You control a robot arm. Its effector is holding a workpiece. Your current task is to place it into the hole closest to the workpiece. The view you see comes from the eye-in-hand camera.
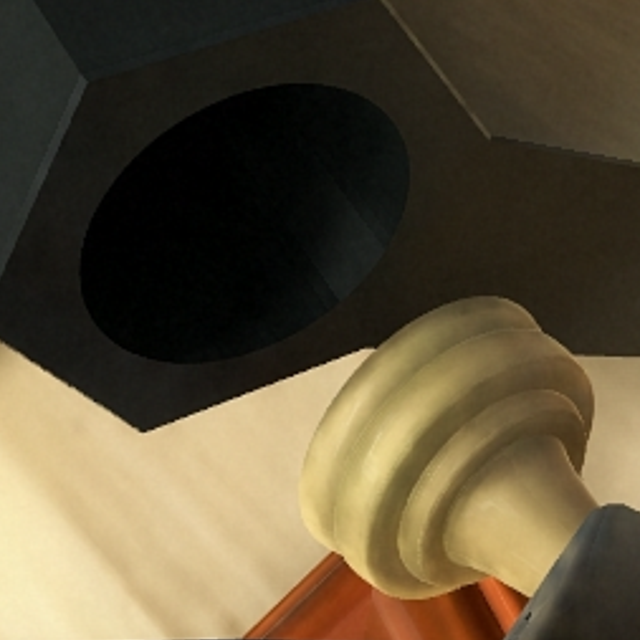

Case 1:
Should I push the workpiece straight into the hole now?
No. Tilt the workpiece's rear end 11.4° left, pivoting on its leading end. Shift the workpiece 2.8 mm left and 18.8 mm toward the camera. Then guide it straight in.

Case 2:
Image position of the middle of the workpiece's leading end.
[422, 425]

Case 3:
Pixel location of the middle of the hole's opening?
[251, 231]

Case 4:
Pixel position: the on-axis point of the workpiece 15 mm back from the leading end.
[527, 519]

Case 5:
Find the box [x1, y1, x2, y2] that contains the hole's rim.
[80, 83, 409, 363]

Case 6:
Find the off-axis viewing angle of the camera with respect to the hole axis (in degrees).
49.0°

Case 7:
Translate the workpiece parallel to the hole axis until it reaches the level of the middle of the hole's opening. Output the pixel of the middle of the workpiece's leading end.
[350, 320]
